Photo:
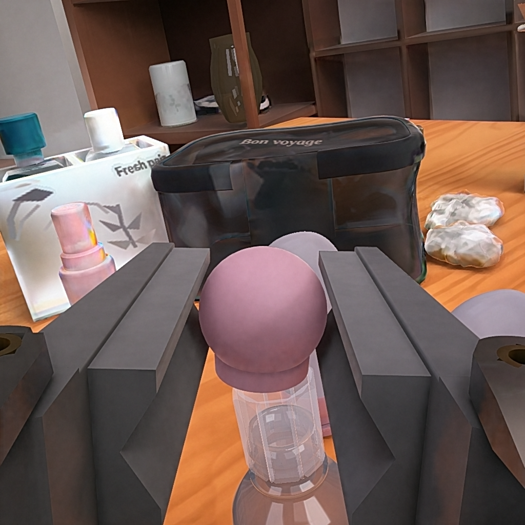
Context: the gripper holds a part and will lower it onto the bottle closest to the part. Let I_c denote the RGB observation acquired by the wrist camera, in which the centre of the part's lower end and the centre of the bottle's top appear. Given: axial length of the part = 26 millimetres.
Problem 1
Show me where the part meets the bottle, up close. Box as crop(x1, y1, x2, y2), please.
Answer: crop(130, 240, 410, 520)
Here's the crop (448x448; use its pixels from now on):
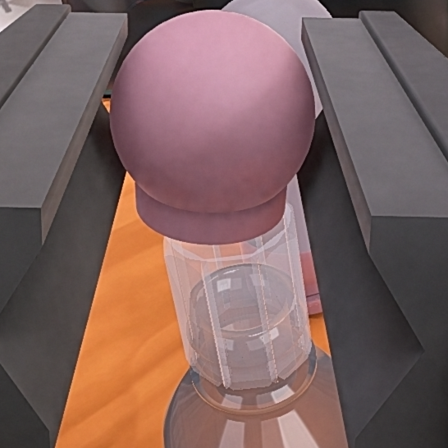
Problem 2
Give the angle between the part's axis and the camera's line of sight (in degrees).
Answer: 59°
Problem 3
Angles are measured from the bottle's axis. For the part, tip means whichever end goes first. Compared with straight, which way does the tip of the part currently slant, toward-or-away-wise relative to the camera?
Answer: Toward the camera
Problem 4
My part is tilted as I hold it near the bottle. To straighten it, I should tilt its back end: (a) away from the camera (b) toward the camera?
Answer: b
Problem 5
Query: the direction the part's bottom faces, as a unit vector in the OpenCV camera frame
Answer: [-0.02, 0.94, 0.34]
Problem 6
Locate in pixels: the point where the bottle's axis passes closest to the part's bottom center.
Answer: [222, 191]
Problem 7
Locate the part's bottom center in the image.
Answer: [210, 204]
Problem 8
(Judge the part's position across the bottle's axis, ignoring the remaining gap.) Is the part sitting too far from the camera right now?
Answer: No
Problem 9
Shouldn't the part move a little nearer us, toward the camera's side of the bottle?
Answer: No
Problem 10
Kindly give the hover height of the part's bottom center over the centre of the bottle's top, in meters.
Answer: 0.0048 m
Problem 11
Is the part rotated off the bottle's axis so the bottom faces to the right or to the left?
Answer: Left
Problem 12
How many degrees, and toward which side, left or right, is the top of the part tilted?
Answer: 10 degrees, right
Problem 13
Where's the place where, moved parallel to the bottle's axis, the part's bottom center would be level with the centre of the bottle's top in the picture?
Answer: [216, 234]
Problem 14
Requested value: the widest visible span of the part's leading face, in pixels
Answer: 150 px
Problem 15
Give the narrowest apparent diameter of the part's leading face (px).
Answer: 78 px
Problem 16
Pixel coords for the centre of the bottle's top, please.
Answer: [227, 221]
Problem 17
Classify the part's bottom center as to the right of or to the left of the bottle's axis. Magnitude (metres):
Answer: Left, 0.0018 m
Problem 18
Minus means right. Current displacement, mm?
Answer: 1.8 mm
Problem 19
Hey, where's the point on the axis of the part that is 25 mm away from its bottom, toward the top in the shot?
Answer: [214, 20]
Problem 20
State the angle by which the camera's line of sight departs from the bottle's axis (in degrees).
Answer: 55°
